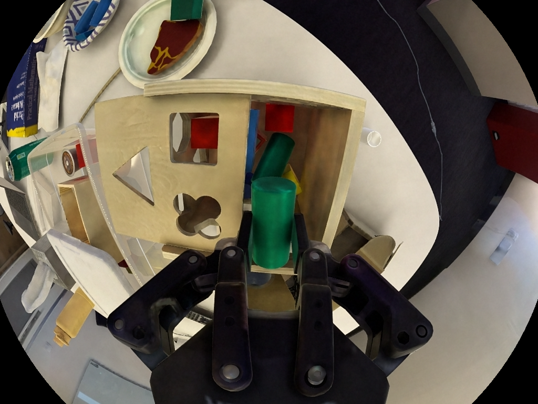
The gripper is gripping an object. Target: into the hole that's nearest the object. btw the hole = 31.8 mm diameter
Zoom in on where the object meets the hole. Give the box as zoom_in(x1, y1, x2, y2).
zoom_in(150, 150, 350, 350)
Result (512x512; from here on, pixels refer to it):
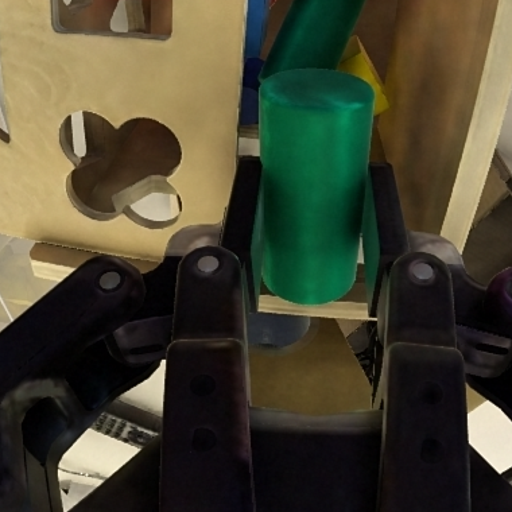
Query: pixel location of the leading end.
(308, 273)
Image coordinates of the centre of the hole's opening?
(269, 315)
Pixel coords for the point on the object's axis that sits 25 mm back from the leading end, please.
(311, 205)
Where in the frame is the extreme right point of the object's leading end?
(356, 275)
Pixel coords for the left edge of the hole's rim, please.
(227, 309)
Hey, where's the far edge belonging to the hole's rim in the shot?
(273, 287)
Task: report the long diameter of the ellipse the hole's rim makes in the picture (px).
83
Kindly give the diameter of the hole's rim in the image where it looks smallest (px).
61
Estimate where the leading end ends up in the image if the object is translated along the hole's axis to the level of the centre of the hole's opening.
(296, 351)
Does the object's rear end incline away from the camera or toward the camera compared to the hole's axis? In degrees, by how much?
0.3° away
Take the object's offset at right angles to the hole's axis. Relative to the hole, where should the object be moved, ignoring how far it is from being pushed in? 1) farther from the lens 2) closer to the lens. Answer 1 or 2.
1
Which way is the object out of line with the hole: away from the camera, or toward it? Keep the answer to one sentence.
It is out of line toward the camera.
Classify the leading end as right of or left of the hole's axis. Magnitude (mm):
11 mm right
